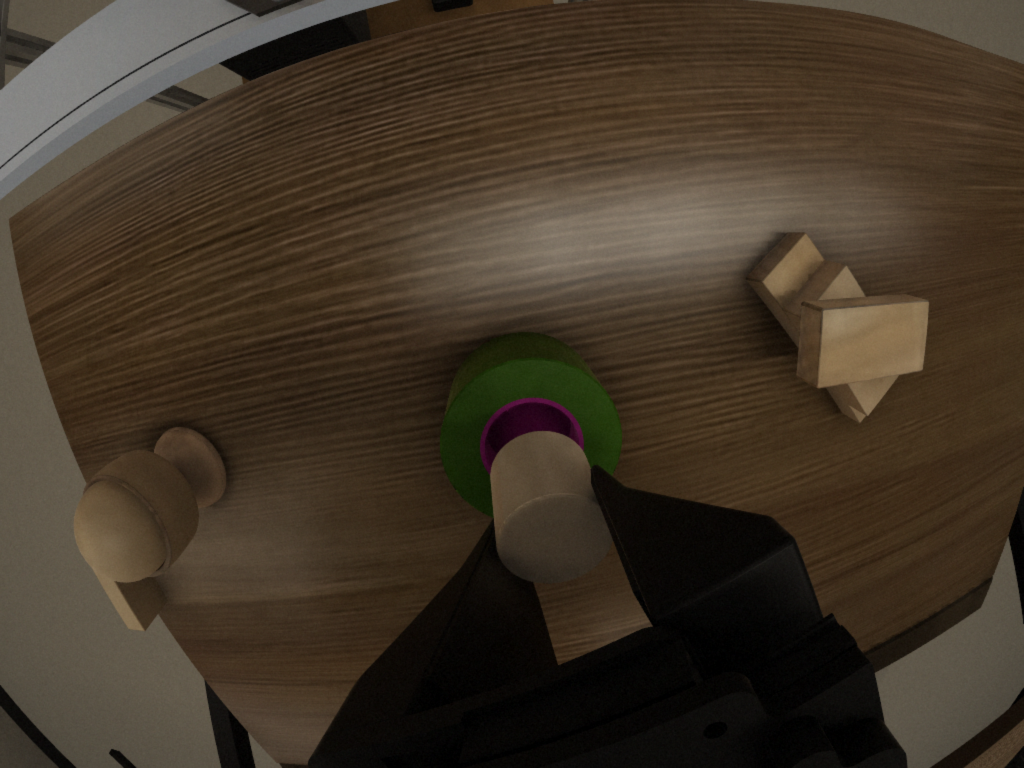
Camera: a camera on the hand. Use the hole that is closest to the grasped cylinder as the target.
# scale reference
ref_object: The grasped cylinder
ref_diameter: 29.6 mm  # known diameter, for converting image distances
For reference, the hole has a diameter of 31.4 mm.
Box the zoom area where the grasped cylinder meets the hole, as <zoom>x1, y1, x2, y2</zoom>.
<zoom>440, 370, 700, 630</zoom>
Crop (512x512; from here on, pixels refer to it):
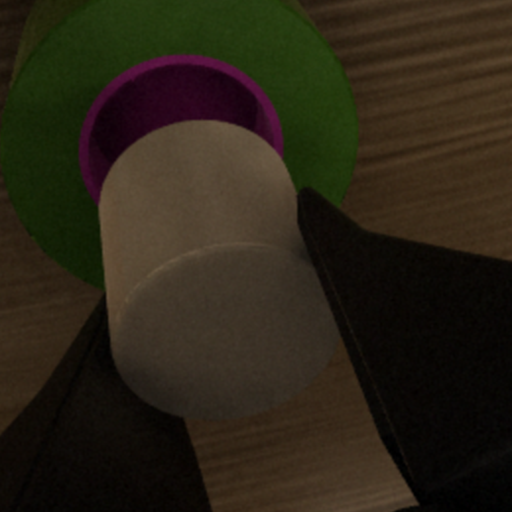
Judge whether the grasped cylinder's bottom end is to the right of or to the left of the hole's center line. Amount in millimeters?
Right, 0.6 mm
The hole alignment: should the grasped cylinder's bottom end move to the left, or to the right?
Left
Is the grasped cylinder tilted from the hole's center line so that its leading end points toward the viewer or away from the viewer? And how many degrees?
Toward, 7 degrees
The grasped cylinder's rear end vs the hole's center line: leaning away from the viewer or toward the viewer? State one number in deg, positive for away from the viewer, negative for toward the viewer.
+7
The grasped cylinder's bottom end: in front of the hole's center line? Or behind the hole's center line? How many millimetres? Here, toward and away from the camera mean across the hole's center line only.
Behind, 0.6 mm
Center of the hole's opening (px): (181, 153)
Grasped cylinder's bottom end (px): (196, 204)
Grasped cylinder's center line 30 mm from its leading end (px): (227, 339)
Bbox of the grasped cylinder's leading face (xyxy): [99, 118, 291, 282]
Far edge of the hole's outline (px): (198, 234)
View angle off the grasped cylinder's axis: 35 degrees
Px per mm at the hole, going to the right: 6.1
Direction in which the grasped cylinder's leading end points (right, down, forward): [-0.08, -0.40, 0.91]
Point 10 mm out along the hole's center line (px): (187, 180)
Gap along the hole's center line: 17.4 mm
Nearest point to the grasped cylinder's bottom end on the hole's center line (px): (191, 202)
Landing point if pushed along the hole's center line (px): (186, 155)
